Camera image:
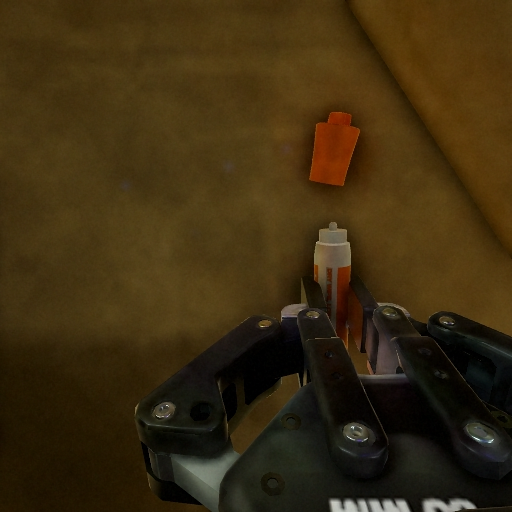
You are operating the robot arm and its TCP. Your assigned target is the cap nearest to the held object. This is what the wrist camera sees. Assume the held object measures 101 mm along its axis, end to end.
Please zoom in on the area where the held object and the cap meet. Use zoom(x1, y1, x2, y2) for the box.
zoom(230, 130, 400, 300)
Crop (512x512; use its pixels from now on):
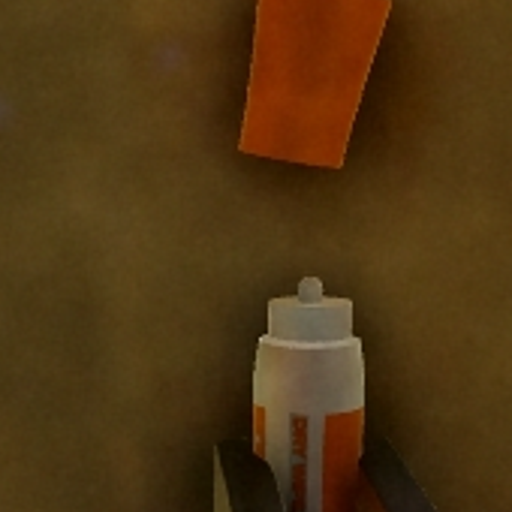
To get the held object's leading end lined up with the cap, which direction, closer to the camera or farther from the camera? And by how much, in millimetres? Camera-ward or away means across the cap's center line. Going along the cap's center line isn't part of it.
Unclear from this view: somewhere between 26.0 mm closer and 2.0 mm farther. A closer look or another angle would help.
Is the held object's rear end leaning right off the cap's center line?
Yes
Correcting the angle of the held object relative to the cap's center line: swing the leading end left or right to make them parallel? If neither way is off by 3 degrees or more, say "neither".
Right
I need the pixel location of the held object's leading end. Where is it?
(310, 276)
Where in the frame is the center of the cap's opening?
(289, 158)
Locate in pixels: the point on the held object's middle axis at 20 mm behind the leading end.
(307, 401)
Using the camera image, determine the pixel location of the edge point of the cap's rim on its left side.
(243, 150)
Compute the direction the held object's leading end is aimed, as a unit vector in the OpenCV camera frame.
[-0.03, -0.98, -0.22]
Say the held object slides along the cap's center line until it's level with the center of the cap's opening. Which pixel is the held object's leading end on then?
(336, 165)
